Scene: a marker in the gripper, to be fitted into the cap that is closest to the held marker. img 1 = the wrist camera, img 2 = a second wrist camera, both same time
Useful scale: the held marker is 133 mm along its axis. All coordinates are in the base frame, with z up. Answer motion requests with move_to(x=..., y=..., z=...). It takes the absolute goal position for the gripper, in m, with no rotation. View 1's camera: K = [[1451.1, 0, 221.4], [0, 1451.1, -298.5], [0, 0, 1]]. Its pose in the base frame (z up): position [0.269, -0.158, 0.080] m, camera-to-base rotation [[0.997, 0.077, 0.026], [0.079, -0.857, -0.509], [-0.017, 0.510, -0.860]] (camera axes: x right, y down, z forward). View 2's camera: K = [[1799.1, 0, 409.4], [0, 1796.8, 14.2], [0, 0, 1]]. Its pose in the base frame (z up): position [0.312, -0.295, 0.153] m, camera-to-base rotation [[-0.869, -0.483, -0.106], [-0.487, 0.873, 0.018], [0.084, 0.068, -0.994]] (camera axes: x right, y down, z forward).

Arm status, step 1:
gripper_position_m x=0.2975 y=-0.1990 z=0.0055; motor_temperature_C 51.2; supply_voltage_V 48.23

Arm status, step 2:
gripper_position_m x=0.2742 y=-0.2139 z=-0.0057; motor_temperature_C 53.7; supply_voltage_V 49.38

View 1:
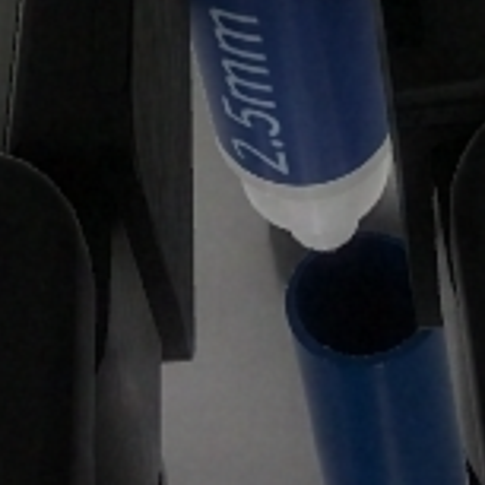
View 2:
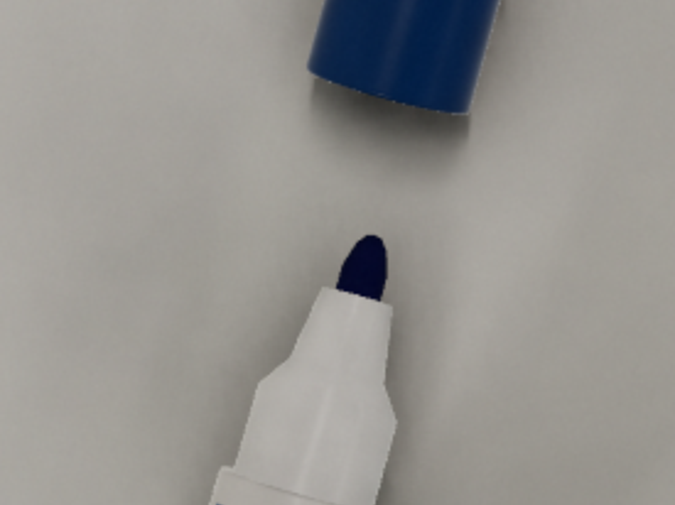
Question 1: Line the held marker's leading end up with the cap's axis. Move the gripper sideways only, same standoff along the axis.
move_to(x=0.2762, y=-0.2134, z=-0.0096)
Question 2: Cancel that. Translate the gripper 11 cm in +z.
move_to(x=0.2742, y=-0.2139, z=0.1043)
